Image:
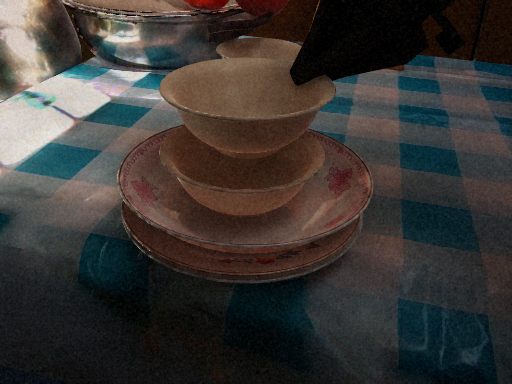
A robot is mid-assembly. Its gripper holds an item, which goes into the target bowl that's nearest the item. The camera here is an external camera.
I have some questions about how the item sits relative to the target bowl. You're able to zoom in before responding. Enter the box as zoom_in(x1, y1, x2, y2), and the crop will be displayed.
zoom_in(100, 10, 360, 270)
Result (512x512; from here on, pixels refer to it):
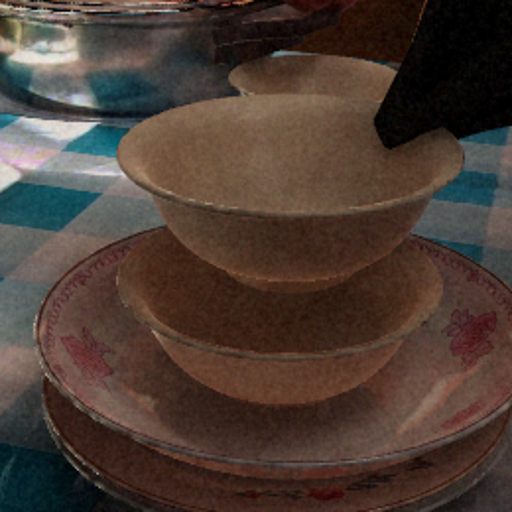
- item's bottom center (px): (290,261)
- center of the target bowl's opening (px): (282,272)
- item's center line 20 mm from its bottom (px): (290,209)
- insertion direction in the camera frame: [-0.04, 0.84, 0.54]
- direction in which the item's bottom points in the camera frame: [-0.01, 0.84, 0.54]
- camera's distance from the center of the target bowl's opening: 33.1 cm
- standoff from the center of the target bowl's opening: 2.9 mm
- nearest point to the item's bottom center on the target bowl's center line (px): (282,265)
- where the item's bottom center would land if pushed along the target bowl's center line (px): (290,268)

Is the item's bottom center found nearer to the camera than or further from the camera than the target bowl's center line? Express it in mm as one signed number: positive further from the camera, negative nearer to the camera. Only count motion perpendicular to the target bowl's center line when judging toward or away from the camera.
+3.5

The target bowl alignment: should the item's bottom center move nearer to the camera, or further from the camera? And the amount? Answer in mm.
3.5 mm nearer
